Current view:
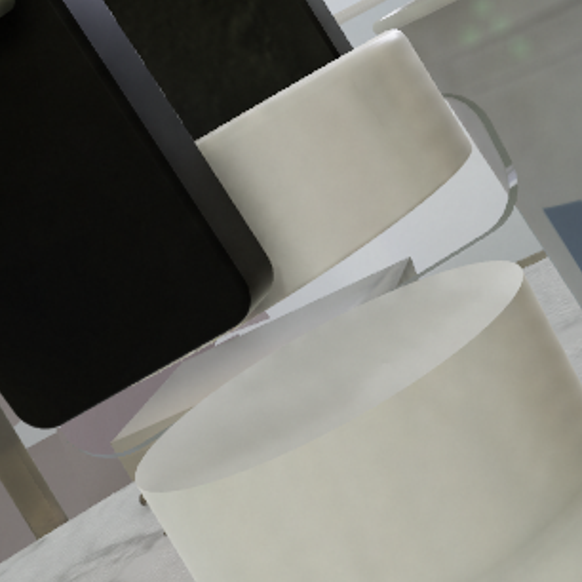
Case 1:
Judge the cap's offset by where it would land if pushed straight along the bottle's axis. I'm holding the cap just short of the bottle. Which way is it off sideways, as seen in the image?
Left.
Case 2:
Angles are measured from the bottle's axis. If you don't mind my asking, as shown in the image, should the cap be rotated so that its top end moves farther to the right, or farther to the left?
Its top end should move 2° farther to the right.
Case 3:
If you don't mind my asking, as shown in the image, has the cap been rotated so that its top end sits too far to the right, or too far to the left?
Its top end sits 2° too far to the left.
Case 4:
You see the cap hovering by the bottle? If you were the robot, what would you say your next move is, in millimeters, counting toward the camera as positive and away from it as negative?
+1.8 mm
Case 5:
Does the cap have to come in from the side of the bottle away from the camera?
Yes
